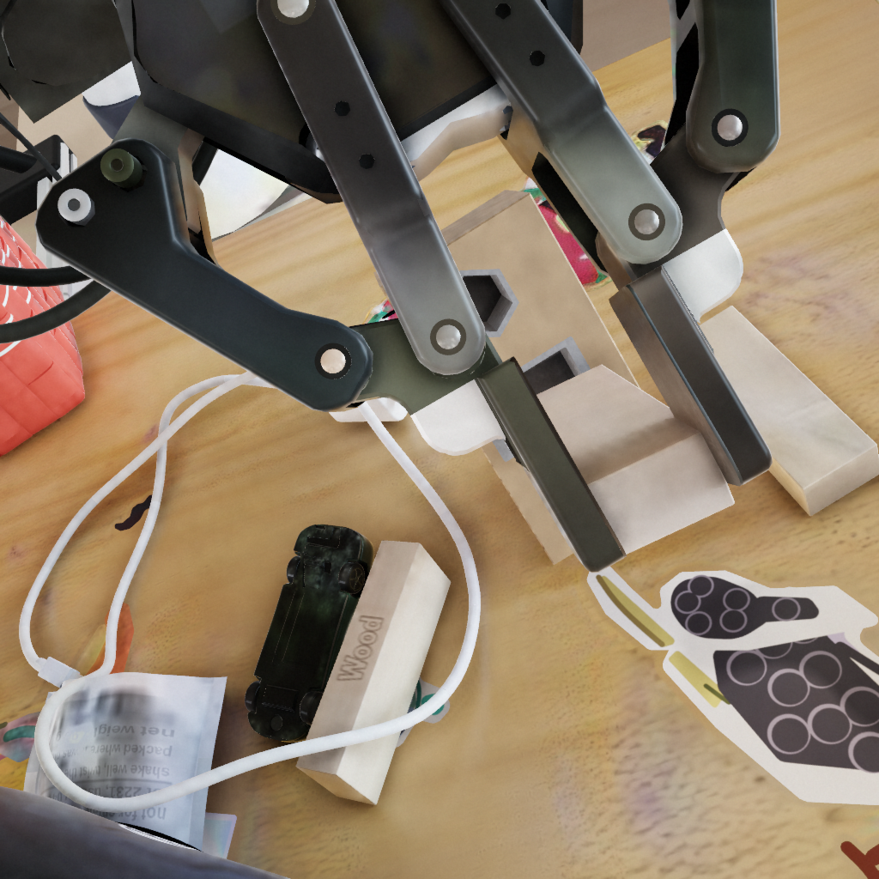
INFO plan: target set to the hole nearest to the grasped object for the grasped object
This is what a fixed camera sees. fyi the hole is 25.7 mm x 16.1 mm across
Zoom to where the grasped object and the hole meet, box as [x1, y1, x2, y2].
[420, 240, 750, 570]
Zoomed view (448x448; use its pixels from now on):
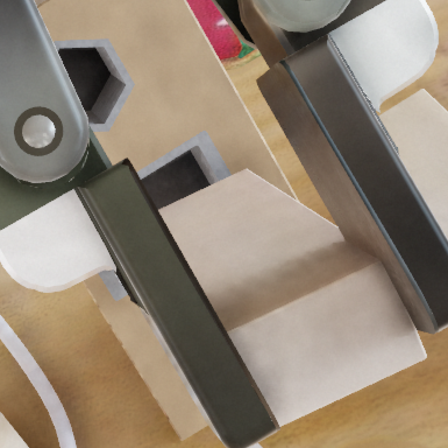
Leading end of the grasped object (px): (200, 233)
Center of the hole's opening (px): (160, 216)
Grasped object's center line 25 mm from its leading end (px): (232, 263)
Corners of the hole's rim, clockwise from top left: (79, 217), (197, 144), (239, 216), (123, 287)
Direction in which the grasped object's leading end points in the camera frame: [-0.08, -0.22, 0.97]
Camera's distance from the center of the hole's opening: 26.6 cm
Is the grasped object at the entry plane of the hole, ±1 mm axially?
No
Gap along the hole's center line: 14.7 mm
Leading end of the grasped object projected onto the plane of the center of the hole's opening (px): (183, 215)
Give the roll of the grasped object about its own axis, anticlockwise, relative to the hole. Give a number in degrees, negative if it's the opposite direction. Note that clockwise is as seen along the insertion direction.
-7
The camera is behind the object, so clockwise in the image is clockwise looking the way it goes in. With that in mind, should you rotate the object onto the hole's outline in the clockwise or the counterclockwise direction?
Rotate it in the counterclockwise direction.
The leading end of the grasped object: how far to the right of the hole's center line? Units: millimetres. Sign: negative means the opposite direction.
4.5
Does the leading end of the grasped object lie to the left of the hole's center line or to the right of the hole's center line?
Right
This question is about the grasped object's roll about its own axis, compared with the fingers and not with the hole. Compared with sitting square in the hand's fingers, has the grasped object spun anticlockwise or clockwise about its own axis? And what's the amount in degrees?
5° clockwise
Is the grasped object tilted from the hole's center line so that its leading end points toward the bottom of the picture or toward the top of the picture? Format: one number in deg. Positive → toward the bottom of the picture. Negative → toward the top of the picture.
2
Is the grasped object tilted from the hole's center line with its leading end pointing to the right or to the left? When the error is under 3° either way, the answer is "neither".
neither
